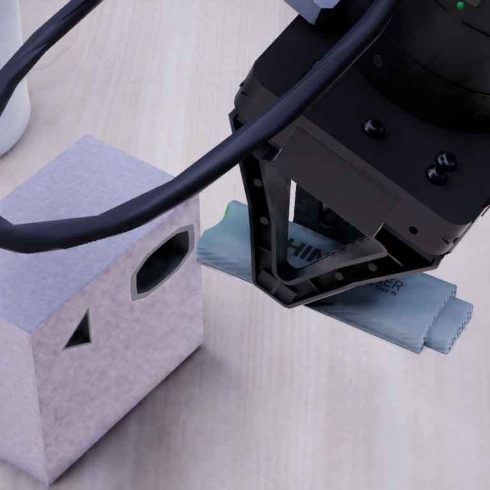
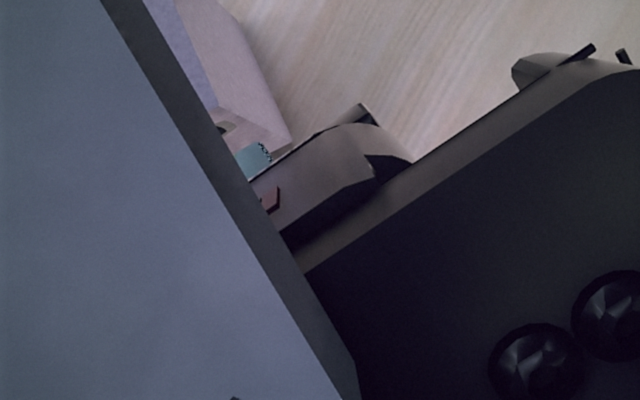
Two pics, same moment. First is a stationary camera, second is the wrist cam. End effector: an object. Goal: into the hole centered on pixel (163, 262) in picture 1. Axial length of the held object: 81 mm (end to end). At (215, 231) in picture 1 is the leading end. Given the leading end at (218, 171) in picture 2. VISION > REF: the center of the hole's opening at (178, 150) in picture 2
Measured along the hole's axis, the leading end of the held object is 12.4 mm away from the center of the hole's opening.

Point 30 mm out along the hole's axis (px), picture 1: (241, 302)
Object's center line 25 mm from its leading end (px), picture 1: (288, 260)
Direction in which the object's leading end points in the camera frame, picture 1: [-0.88, -0.35, 0.33]
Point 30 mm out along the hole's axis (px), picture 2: (226, 258)
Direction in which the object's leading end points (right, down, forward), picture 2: [-0.55, -0.83, 0.09]
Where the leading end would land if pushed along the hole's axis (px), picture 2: (197, 124)
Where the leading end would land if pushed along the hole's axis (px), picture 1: (184, 215)
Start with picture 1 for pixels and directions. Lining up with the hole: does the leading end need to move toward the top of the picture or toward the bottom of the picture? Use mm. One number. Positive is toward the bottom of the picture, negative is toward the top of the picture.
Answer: 16
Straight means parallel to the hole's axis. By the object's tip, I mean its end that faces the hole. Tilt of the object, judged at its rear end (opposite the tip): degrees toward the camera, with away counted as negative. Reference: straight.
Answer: -7°
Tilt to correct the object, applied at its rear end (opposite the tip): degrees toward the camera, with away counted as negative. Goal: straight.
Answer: 7°
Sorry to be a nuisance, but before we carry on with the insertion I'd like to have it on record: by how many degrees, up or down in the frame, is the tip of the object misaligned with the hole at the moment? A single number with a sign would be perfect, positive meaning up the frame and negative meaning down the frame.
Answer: -4°
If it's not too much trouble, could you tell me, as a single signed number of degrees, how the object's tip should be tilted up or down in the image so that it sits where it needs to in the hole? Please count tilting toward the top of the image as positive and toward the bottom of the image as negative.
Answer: +4°
